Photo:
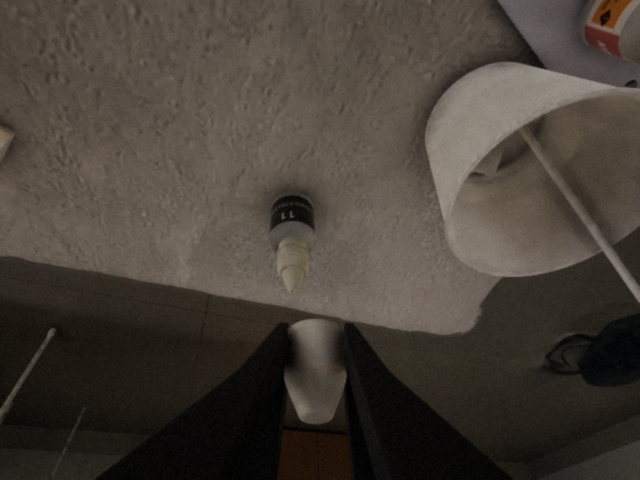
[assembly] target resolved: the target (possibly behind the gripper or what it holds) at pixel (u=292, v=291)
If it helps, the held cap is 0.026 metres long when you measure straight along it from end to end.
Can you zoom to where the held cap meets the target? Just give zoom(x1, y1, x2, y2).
zoom(190, 220, 450, 480)
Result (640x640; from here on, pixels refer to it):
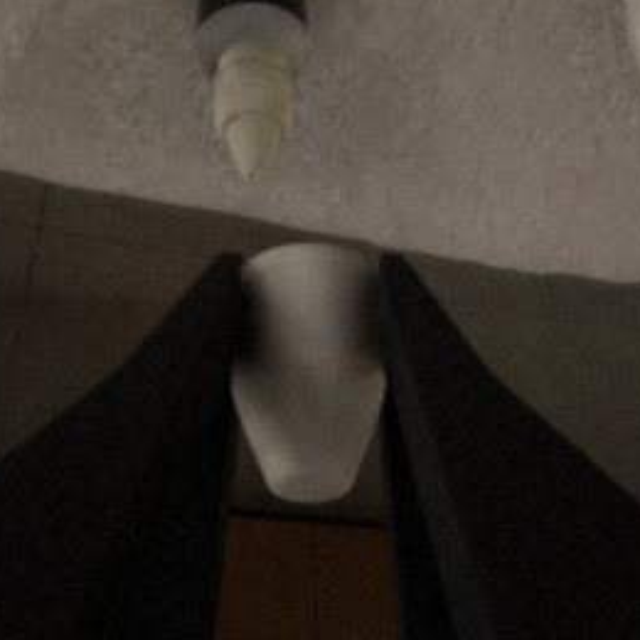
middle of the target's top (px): (253, 175)
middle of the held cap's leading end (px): (307, 284)
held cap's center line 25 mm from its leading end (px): (310, 483)
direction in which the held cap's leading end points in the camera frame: [-0.03, -0.67, 0.74]
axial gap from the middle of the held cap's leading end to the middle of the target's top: 26 mm
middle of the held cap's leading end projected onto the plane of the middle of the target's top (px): (303, 137)
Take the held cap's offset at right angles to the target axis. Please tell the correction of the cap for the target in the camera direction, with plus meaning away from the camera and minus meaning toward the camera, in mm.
+9 mm
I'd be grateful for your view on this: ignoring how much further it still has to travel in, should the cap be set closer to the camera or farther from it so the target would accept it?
farther
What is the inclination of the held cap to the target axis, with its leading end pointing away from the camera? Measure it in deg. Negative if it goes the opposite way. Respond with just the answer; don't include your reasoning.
-1
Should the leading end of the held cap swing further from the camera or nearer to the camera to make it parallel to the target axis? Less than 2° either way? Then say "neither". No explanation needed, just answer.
neither
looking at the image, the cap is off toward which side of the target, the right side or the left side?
the right side
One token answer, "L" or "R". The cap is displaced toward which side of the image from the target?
R
